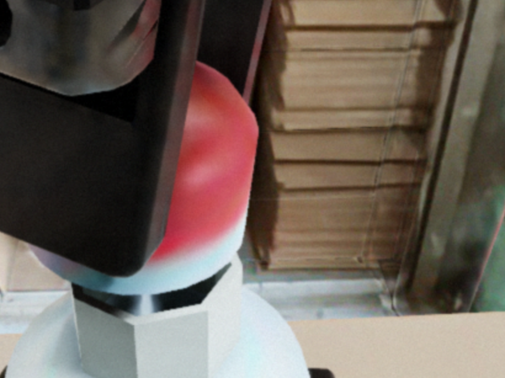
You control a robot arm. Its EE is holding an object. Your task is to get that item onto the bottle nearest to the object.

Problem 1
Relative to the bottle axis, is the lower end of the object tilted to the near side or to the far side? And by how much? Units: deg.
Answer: 2° to the near side

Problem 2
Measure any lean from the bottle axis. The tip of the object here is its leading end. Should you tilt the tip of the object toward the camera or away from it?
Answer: away

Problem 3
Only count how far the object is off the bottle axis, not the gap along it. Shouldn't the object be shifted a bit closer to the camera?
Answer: Yes

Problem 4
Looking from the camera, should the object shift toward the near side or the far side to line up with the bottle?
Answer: Near side
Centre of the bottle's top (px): [152, 256]
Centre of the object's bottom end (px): [136, 218]
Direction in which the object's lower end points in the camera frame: [-0.11, 0.85, 0.51]

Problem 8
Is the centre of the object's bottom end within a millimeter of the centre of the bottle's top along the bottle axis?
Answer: No
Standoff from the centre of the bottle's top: 6 mm
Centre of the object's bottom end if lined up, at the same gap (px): [150, 222]
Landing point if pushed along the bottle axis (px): [139, 253]
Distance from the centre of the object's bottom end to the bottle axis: 2 mm
